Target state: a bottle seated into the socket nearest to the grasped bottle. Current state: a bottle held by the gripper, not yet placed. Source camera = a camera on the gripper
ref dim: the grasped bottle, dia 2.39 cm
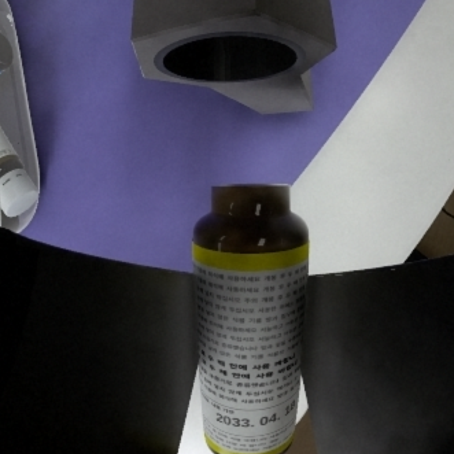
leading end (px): [250, 185]
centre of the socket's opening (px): [230, 62]
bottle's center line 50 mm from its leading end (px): [249, 388]
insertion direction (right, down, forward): [-0.04, -1.00, 0.04]
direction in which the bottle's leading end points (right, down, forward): [-0.01, -1.00, 0.05]
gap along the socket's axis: 26.3 mm
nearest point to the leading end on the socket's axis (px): [234, 185]
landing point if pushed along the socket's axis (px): [245, 59]
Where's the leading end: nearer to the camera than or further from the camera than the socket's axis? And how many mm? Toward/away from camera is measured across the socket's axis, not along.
nearer, 1.9 mm
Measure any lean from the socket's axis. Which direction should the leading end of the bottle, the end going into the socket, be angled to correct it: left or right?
left
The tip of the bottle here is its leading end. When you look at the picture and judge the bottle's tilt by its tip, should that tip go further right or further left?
The tip should go further left.
